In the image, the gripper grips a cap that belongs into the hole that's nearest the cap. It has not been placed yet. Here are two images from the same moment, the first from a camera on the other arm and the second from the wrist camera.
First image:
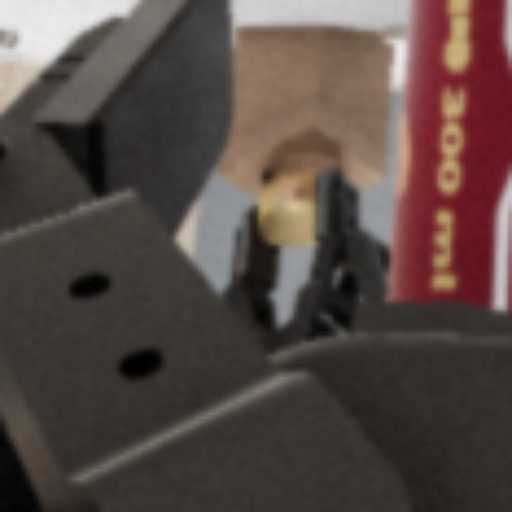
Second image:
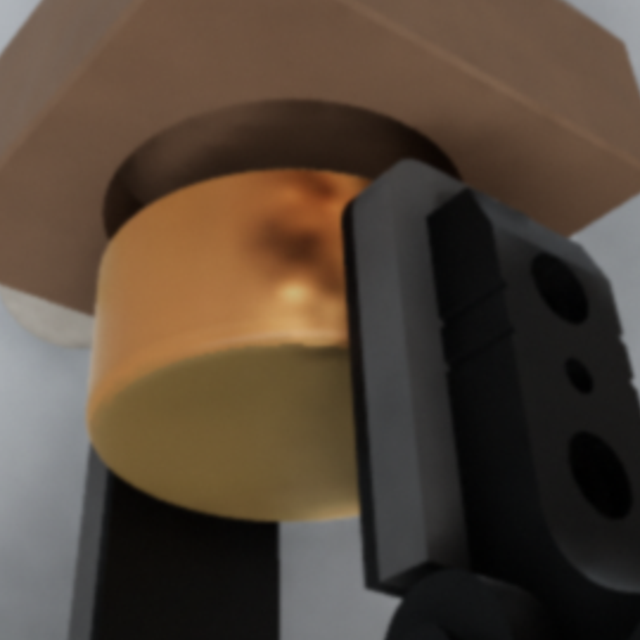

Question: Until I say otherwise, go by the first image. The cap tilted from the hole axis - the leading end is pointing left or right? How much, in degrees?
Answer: left, 1°
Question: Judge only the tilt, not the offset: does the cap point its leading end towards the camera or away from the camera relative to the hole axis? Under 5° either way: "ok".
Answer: ok
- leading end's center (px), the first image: (301, 192)
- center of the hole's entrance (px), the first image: (302, 176)
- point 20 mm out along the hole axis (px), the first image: (300, 211)
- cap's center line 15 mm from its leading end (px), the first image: (300, 219)
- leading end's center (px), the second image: (286, 287)
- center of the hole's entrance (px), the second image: (284, 222)
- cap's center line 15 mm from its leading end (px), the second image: (288, 412)
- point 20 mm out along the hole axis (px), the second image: (289, 379)
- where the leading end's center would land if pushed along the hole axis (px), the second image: (284, 220)
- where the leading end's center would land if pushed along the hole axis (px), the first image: (302, 177)
